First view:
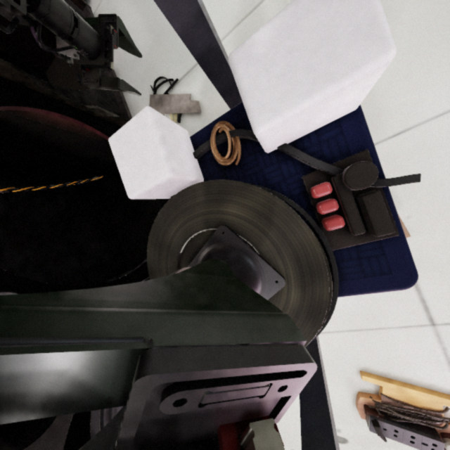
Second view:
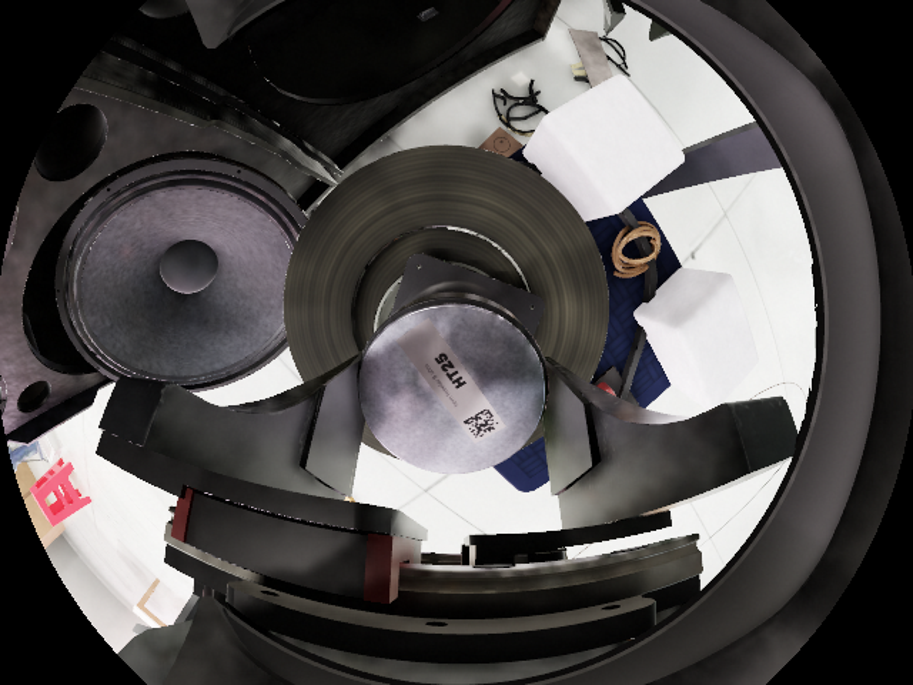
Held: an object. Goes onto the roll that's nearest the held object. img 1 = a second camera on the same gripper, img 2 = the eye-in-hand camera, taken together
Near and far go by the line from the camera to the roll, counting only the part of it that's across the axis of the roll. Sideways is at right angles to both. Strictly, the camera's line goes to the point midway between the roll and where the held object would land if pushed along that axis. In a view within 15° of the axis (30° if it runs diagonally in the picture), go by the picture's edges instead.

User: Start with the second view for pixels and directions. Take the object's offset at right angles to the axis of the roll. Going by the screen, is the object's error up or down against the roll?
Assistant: The error is down on the screen.
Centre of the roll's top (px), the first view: (218, 277)
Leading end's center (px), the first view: (229, 276)
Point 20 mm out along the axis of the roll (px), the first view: (210, 286)
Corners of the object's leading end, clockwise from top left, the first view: (223, 222), (288, 280), (234, 326), (183, 273)
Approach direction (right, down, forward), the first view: [0.38, -0.15, 0.91]
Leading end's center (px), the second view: (456, 340)
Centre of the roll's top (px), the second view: (441, 320)
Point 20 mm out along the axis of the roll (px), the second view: (438, 327)
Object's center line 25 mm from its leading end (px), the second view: (455, 351)
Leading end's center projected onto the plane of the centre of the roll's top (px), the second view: (456, 339)
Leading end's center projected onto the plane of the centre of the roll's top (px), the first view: (229, 276)
